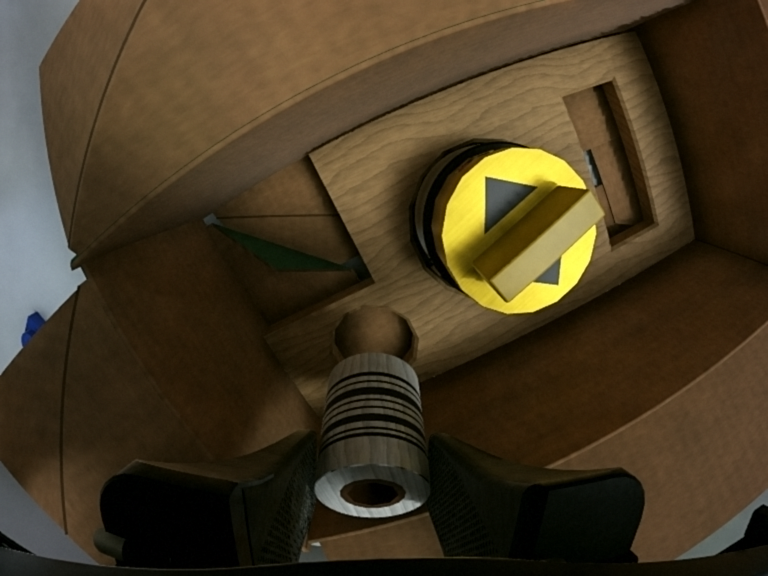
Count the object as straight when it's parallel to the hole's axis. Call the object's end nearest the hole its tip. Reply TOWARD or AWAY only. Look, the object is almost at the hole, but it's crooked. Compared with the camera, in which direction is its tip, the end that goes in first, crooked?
TOWARD
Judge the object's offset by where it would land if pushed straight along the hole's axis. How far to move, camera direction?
2 mm toward the camera.
